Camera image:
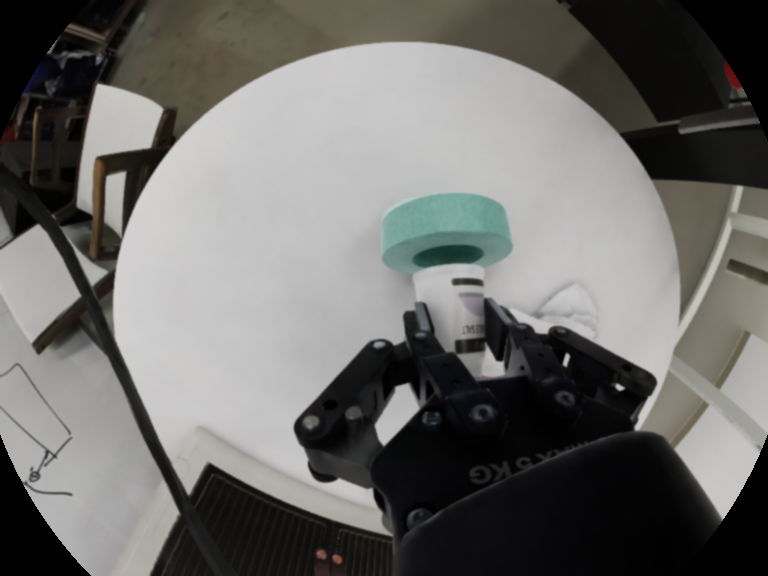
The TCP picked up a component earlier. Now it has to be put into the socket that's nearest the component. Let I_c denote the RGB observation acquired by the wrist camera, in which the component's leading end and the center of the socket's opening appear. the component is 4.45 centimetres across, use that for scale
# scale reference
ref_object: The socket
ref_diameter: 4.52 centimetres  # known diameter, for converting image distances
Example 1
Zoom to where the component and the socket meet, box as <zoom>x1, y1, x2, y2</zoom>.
<zoom>370, 200, 540, 370</zoom>
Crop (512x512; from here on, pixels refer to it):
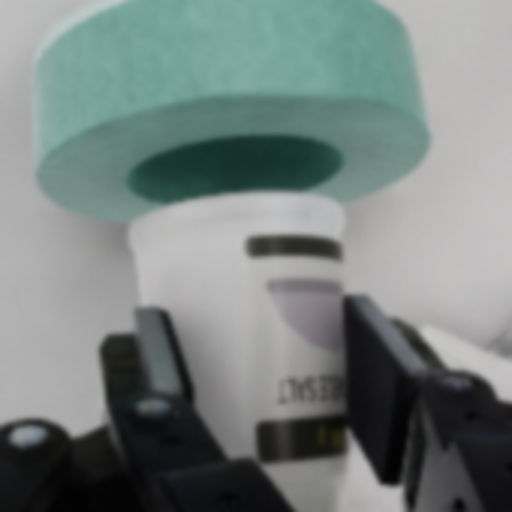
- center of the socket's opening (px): (235, 174)
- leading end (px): (235, 217)
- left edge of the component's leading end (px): (128, 226)
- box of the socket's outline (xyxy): [125, 134, 344, 206]
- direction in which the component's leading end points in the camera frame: [-0.04, -0.98, 0.18]
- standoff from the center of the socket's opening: 8 mm
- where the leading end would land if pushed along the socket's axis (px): (231, 178)
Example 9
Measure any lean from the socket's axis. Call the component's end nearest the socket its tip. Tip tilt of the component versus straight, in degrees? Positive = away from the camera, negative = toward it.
-2°
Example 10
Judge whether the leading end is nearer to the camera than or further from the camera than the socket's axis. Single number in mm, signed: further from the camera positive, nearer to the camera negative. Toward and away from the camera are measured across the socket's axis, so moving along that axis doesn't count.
2
